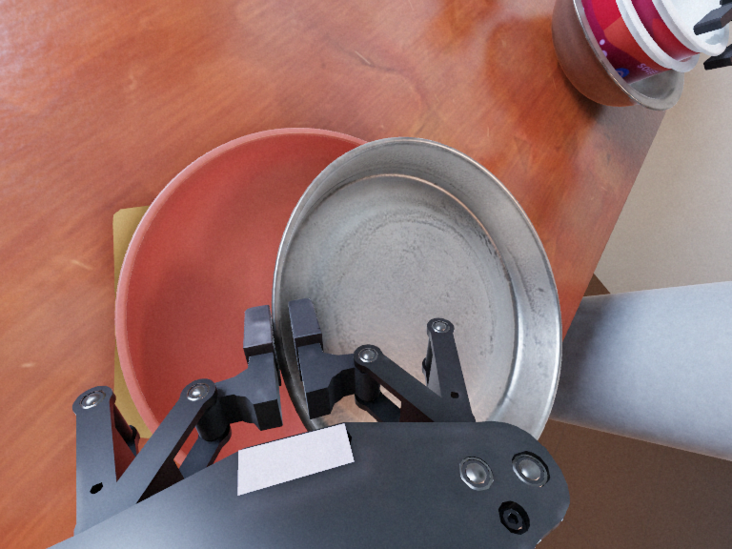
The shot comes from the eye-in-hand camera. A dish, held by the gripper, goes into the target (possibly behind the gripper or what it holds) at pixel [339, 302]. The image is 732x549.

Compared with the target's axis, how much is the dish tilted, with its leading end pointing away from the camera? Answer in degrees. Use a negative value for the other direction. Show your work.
If it were straight, the dish would be seen about 34° from end-on
It's seen about 38° from end-on
Its back end leans 38 - 34 = 4° away from the camera, so its leading end points toward the camera
=> -4
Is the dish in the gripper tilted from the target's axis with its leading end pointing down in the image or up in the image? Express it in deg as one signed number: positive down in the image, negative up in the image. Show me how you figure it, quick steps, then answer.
Leading end at [419, 310]
20 mm back along its center line: [450, 305]
If it were straight, that would be at [447, 307]
The difference has a component of 0.7 px up in the image
At about 2.57 px/mm, that's 0.7 / 2.57 = 0.3 mm
Its back end leans asin(0.3 / 20) = 1° that way, so its leading end points down in the image
=> 1
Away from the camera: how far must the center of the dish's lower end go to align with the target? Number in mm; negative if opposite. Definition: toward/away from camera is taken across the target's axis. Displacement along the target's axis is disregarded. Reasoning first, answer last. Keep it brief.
Leading end at [419, 310], target at [339, 302]
Gap along the axis ≈ 6.6 mm
Pushed straight in, it lands at [410, 311]
Its miss has a component of 68.9 px away from the camera
Scale that way ≈ 2.02 px/mm
Offset = 68.9 / 2.02 = 34.1 mm
=> -34.1
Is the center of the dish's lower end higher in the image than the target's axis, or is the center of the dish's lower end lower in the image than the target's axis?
lower
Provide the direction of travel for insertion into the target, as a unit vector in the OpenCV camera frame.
[-0.43, 0.16, 0.89]
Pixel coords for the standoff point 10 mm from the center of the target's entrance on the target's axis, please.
[348, 300]
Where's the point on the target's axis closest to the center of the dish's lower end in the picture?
[345, 301]
